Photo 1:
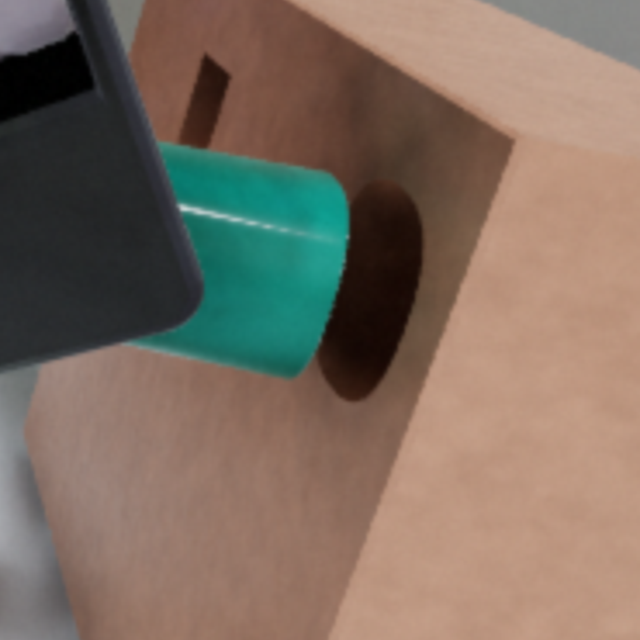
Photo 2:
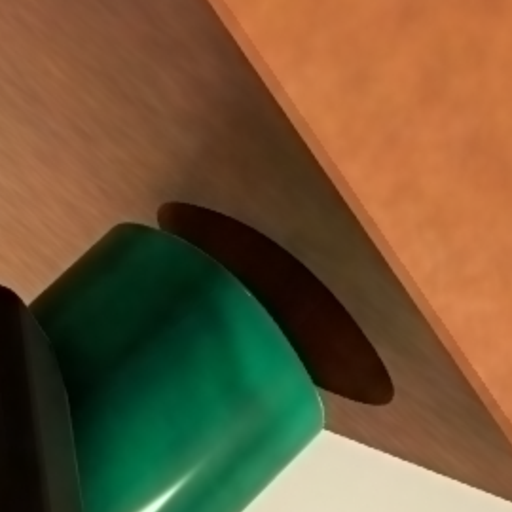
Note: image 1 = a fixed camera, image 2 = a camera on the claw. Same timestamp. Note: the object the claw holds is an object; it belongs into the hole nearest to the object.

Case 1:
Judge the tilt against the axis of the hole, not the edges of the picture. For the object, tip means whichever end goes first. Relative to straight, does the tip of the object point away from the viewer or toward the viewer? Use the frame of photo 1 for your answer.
toward
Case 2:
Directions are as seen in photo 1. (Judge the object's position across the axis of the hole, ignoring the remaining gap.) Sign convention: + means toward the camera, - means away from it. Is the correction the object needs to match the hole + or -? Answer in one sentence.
The correction is +.
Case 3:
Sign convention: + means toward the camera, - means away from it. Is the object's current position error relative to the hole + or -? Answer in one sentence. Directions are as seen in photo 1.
The error is -.
